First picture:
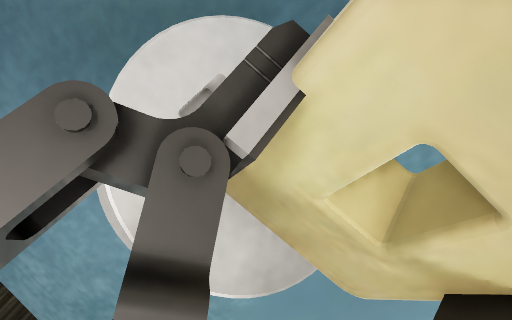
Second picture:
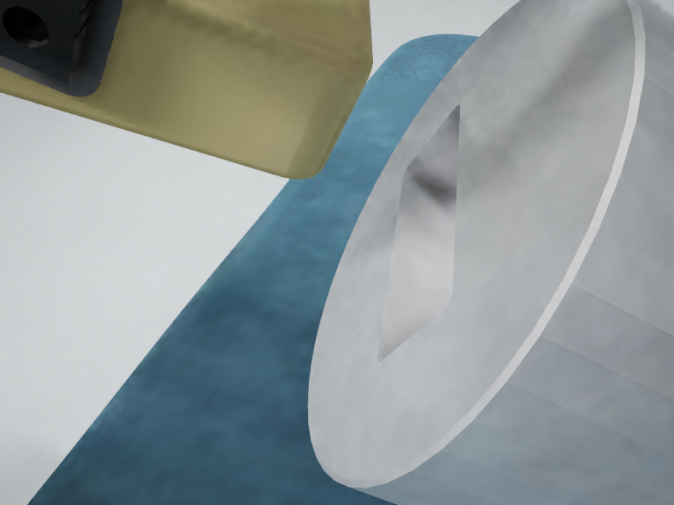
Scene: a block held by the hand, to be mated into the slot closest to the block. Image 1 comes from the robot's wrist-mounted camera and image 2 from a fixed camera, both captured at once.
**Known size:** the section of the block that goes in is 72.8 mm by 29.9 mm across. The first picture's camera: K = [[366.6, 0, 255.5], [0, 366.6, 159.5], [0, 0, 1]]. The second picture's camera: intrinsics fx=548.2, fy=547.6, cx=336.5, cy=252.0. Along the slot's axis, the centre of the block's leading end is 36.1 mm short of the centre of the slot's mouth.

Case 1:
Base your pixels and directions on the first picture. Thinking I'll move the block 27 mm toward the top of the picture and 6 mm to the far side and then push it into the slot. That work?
No. Swing the block's rear end 9° toward the bottom of the picture, pivoting on its leading end. Roll it 3° clockwise, as seen from its rear end. Then make that move, and slide it straight in.

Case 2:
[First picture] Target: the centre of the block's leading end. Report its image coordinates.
(297, 207)

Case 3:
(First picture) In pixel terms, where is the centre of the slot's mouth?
(253, 149)

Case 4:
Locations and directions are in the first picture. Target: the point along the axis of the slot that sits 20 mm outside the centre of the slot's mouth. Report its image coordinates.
(273, 141)

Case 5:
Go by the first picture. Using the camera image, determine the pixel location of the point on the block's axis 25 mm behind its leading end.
(335, 192)

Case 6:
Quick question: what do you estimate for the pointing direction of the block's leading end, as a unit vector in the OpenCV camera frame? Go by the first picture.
[-0.39, 0.30, 0.87]

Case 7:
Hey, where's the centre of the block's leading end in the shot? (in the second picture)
(348, 54)

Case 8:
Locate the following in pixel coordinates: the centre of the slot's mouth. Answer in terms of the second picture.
(422, 220)

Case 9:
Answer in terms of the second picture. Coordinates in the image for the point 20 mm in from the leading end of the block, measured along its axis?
(270, 23)

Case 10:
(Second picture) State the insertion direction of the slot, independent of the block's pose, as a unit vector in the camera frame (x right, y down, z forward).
[0.88, 0.42, 0.23]

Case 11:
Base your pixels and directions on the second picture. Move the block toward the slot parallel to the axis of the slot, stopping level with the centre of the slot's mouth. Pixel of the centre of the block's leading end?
(470, 123)

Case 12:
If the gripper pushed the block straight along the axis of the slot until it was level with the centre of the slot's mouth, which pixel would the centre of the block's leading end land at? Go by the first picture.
(254, 209)

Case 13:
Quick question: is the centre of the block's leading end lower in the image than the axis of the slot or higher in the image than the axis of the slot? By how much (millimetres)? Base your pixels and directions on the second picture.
Higher, 28 mm

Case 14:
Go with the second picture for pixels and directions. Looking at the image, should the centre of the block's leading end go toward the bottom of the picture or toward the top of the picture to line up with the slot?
Down

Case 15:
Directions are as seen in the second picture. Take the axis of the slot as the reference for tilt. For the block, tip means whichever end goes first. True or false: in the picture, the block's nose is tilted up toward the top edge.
True

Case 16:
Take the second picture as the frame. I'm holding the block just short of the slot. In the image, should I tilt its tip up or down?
Down
